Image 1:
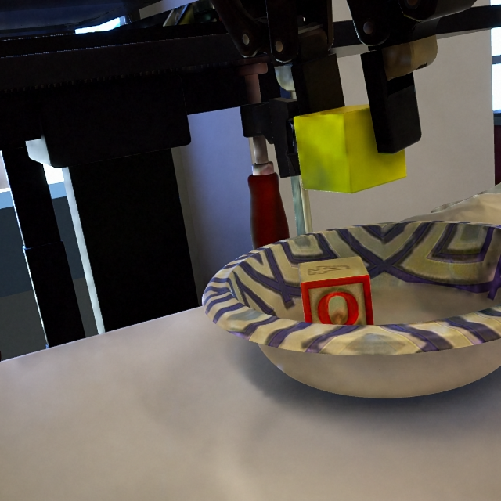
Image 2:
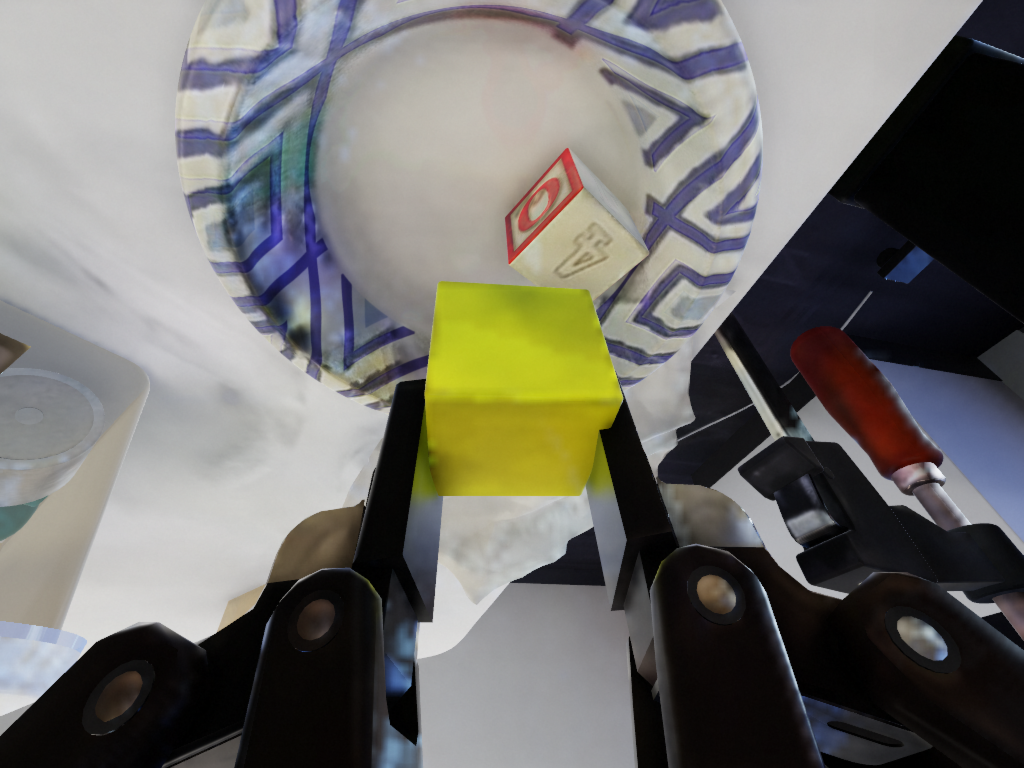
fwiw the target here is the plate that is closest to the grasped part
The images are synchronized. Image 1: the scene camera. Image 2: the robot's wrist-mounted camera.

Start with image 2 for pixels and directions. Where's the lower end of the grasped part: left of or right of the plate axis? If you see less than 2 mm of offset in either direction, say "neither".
right
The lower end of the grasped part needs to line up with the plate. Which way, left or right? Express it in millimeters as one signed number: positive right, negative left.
-5
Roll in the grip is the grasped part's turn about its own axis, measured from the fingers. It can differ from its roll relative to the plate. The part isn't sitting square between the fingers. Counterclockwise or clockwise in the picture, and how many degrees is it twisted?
Clockwise, 8.4°
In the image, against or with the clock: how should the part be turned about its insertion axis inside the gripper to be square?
against the clock
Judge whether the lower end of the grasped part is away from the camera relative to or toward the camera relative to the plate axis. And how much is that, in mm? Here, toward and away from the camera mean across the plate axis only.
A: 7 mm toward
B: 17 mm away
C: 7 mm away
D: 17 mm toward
A
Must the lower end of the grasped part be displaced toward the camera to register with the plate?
no
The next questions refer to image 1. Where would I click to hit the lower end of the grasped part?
[353, 183]
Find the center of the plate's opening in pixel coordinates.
[381, 266]
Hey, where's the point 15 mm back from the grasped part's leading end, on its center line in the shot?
[349, 146]
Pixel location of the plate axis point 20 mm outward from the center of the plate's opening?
[378, 219]
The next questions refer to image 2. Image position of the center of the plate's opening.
[484, 275]
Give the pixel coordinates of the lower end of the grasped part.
[508, 341]
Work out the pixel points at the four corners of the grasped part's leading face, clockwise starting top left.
[437, 278], [590, 287], [561, 389], [440, 386]
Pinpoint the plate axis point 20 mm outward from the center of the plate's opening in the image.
[484, 319]
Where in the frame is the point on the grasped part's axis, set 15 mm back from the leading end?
[511, 392]
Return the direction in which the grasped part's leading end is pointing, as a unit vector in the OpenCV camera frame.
[-0.06, -0.72, 0.69]
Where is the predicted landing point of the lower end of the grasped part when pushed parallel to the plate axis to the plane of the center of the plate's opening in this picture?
[502, 254]
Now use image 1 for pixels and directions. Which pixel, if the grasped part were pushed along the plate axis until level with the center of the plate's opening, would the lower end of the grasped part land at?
[361, 268]
